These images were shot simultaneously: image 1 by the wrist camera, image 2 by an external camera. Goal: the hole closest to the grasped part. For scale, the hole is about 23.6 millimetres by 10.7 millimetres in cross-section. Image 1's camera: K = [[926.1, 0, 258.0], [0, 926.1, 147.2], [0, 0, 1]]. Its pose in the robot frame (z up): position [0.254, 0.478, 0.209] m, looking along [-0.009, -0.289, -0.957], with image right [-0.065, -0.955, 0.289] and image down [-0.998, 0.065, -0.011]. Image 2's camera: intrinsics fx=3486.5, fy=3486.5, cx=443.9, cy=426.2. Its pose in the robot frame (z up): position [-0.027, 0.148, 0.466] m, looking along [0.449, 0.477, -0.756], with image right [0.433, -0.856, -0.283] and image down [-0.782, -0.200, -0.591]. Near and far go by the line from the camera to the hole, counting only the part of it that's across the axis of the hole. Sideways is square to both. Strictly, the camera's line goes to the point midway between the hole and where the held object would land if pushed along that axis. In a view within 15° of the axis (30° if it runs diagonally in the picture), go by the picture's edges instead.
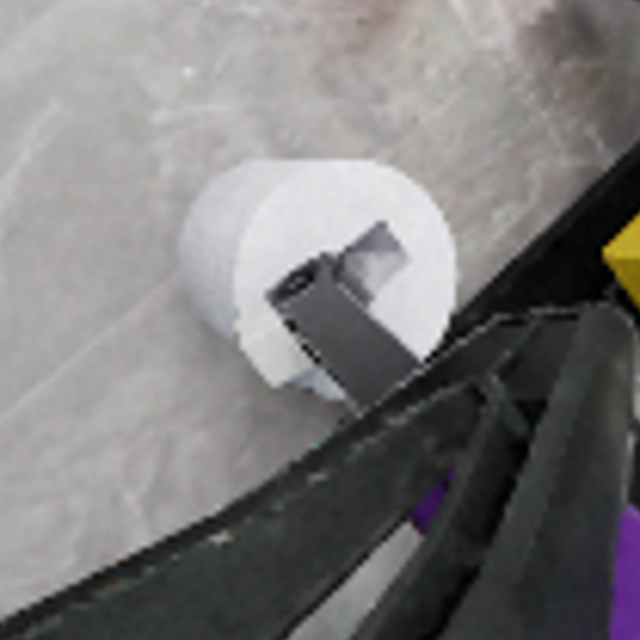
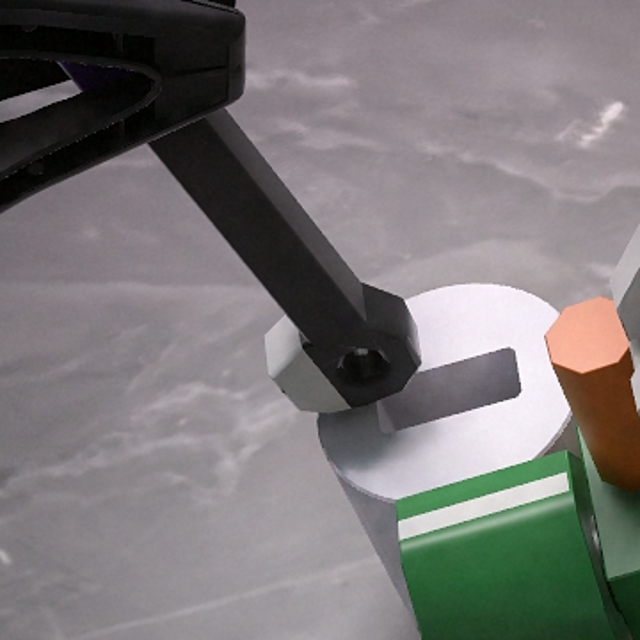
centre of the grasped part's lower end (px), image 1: [294, 301]
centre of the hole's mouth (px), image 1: [351, 278]
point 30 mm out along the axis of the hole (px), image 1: [426, 302]
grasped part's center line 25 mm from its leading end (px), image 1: [327, 341]
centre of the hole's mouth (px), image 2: [447, 390]
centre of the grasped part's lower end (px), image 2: [373, 381]
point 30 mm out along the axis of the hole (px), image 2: [392, 272]
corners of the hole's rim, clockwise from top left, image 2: [374, 384], [514, 345], [522, 395], [380, 435]
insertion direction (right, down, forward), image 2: [0.28, 0.59, 0.76]
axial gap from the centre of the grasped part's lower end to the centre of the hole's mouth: 1.8 mm
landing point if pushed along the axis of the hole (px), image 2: [376, 387]
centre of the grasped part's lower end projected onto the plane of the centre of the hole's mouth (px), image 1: [291, 299]
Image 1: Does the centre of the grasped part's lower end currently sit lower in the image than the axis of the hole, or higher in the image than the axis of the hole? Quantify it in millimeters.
7.5 mm lower
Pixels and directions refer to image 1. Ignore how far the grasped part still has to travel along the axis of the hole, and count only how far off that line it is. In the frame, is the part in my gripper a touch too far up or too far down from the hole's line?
down
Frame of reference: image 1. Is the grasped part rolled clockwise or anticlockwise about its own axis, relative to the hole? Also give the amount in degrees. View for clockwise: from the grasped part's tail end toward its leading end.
0.1 deg anticlockwise
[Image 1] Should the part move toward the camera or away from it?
away
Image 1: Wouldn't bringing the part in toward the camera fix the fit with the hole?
No
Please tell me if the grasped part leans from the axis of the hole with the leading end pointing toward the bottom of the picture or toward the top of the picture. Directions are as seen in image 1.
up
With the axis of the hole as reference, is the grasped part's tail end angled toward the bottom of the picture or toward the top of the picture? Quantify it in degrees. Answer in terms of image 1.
7.7 deg down
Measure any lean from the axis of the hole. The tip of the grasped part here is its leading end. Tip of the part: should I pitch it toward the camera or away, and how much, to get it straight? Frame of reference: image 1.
Toward, 4.9°
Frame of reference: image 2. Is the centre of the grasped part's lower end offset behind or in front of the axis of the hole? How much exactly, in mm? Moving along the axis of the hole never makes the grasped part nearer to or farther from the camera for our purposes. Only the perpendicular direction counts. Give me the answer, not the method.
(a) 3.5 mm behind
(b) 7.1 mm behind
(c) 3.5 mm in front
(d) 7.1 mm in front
b
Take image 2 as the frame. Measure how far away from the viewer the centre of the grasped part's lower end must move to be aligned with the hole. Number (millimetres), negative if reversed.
-7.1
